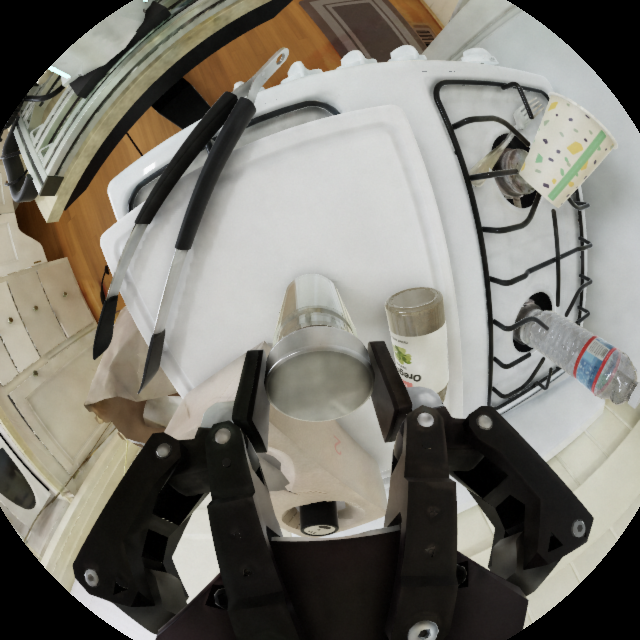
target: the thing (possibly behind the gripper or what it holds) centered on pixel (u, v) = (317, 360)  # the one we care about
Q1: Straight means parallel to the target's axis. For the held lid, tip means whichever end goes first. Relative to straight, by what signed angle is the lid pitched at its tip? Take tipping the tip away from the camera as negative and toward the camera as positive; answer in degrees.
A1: +11°

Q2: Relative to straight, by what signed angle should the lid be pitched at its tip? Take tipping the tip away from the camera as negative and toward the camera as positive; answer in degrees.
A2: -11°

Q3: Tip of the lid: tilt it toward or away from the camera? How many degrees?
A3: Away, 11°
